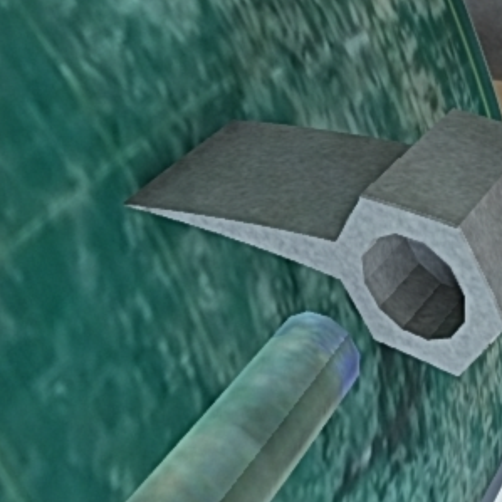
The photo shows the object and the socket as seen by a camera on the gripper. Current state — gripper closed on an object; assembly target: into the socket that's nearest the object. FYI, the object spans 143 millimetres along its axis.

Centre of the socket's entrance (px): (413, 288)
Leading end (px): (323, 346)
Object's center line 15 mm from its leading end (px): (274, 410)
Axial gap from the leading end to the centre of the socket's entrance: 25.0 mm
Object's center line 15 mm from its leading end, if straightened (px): (253, 421)
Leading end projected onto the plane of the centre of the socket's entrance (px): (413, 249)
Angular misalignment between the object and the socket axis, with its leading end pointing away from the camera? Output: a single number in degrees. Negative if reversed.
13
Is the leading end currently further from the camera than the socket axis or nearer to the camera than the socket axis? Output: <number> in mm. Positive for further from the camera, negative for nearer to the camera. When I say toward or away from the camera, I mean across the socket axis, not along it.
-5.0
